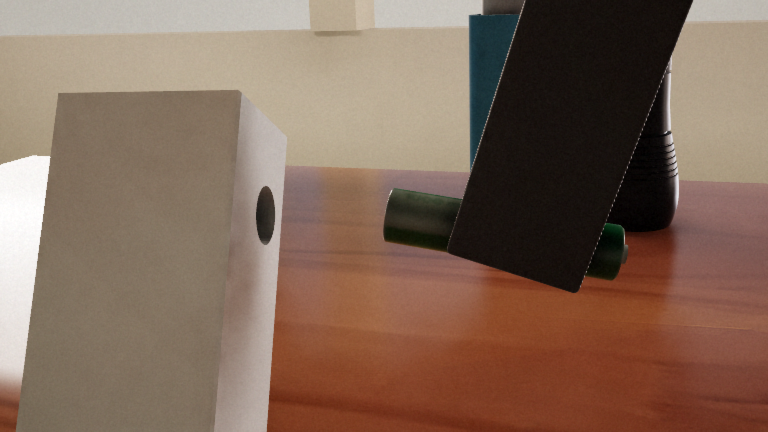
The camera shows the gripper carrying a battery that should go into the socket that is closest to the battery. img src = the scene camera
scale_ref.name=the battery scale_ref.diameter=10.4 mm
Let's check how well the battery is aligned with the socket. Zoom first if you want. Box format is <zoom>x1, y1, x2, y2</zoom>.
<zoom>240, 120, 510, 390</zoom>
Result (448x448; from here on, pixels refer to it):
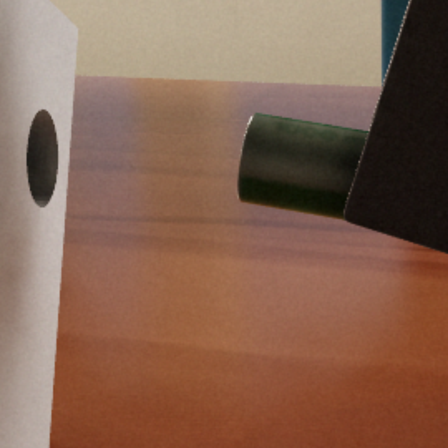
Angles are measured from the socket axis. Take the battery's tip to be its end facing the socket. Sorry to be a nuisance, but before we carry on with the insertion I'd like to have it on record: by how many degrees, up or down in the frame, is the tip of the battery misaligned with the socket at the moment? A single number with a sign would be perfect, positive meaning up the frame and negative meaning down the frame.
+9°
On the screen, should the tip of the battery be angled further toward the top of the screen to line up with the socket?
No
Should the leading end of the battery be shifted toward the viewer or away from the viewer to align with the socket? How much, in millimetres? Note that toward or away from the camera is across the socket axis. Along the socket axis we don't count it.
0 mm
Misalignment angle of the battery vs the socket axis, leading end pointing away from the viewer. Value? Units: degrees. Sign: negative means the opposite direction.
-3
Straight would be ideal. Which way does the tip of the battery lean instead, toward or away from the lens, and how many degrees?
Toward the lens, 3°
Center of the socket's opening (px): (43, 158)
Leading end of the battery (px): (245, 156)
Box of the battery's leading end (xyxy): [235, 112, 254, 201]
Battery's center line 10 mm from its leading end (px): (331, 171)
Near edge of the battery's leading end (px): (239, 157)
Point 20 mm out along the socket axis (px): (209, 160)
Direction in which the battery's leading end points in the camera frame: [-0.98, -0.17, 0.12]
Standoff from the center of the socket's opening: 24 mm
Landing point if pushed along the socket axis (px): (42, 154)
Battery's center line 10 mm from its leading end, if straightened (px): (332, 157)
